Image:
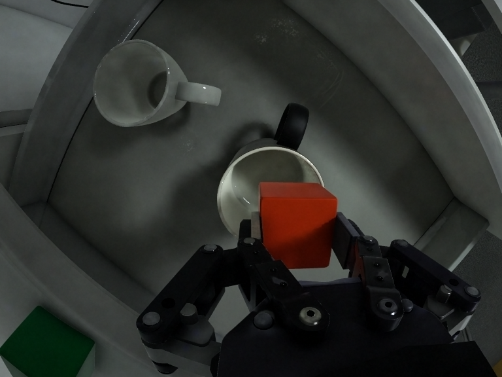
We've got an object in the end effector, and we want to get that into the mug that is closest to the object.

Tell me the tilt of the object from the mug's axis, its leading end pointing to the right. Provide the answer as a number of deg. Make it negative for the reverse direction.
-2

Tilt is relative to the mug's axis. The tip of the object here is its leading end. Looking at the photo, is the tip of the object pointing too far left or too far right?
It's pointing too far left.

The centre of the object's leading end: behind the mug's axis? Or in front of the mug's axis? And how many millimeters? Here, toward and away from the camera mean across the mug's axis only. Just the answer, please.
11 mm behind

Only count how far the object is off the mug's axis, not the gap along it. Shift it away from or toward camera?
Toward

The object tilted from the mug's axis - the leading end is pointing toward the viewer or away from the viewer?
away

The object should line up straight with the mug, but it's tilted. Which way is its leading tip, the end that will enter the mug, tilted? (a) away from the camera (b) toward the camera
a

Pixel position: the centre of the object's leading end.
[287, 212]

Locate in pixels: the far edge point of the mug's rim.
[284, 245]

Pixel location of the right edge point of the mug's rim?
[321, 187]

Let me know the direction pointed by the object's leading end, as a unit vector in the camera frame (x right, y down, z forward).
[0.00, -0.22, 0.98]

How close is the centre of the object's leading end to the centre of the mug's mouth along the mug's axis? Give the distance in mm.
3 mm

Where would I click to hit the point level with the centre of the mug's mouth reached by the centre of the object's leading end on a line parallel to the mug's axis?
[287, 210]

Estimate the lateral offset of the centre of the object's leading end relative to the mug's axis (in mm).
15
